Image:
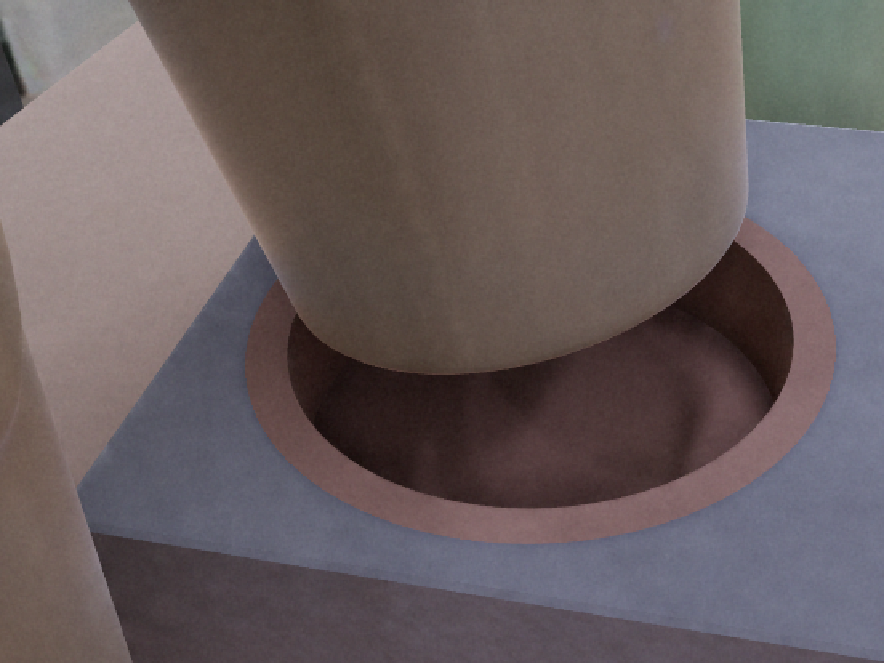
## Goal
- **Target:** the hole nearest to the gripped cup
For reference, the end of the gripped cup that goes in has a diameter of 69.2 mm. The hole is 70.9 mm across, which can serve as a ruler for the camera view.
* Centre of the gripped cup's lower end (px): [518, 234]
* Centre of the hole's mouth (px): [540, 325]
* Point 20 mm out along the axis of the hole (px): [534, 204]
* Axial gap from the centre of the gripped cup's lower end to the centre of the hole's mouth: 7 mm
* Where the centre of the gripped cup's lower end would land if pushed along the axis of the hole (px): [520, 276]
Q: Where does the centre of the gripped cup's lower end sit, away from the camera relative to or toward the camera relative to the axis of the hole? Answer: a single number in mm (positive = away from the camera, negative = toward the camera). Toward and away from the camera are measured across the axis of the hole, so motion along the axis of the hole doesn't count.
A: 12
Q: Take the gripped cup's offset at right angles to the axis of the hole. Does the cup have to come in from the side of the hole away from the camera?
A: Yes
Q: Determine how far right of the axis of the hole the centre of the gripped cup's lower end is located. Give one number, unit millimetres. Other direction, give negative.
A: -2
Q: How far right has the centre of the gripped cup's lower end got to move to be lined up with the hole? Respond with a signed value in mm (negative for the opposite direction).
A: 2
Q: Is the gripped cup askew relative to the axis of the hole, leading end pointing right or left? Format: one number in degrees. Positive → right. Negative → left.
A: 11
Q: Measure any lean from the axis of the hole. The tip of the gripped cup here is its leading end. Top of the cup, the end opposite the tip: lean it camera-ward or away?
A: Camera-ward
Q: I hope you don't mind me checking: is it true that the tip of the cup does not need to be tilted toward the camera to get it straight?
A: Yes
